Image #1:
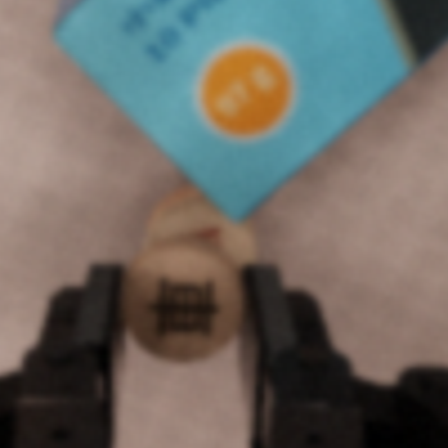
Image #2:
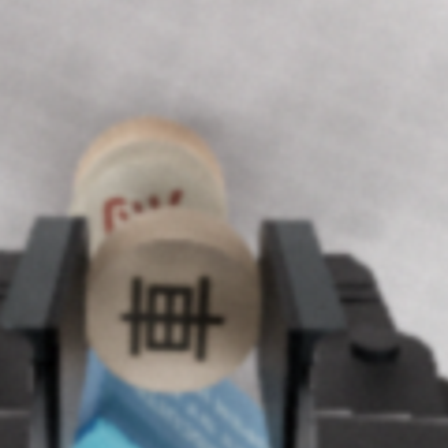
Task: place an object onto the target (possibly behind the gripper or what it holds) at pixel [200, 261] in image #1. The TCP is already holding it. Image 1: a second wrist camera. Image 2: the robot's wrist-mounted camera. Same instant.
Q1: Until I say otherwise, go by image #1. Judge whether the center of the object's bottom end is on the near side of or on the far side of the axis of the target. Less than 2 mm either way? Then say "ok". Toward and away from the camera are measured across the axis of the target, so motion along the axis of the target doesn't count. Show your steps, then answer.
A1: Image #1: leading end at [182, 289], target at [200, 261]
Image #2: leading end at [173, 282], target at [148, 234]
Let g be the gap along the axis, d the offset away from image #1's camera, and s the offset to the right in image #1
s ≈ -3.8 mm
In image #1 it looks 5.5 mm out along the axis: 0.36 g + 0.93 d + 0.02 s = 5.5
In image #2 it looks 6.8 mm out along the axis: 0.4 g - 0.92 d + 0.03 s = 6.8
Solving: g = 16.4 mm, d = -0.4 mm
Final answer: ok
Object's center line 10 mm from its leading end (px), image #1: [182, 307]
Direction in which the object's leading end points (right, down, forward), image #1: [0.06, -0.37, 0.93]
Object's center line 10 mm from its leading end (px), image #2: [173, 316]
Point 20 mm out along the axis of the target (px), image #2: [147, 291]
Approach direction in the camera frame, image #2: [-0.06, -0.33, 0.94]
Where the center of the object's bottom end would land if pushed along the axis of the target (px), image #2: [172, 235]
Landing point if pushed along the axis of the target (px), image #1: [183, 260]
